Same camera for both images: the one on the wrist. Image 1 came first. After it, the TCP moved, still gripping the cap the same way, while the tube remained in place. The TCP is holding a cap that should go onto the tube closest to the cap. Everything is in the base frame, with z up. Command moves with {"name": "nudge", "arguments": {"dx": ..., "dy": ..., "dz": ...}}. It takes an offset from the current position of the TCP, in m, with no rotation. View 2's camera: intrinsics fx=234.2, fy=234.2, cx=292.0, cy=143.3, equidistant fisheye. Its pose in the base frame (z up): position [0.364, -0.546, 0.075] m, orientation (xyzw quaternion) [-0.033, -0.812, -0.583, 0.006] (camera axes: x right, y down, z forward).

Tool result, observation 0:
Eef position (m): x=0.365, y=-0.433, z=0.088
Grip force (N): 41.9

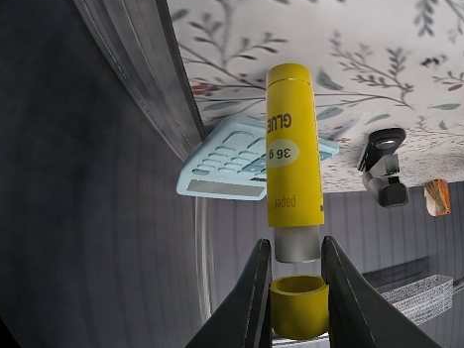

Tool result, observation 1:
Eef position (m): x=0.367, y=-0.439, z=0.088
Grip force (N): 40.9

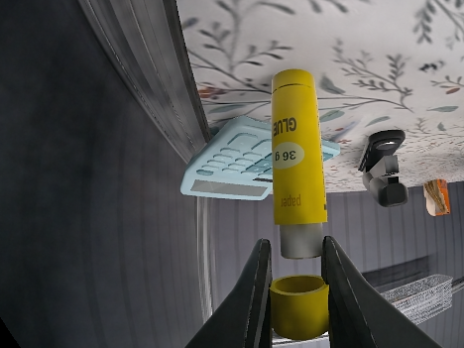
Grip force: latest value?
40.9 N
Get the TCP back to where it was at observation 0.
{"name": "nudge", "arguments": {"dx": -0.002, "dy": 0.006, "dz": 0.000}}
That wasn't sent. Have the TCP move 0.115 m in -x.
{"name": "nudge", "arguments": {"dx": -0.115, "dy": 0.000, "dz": 0.000}}
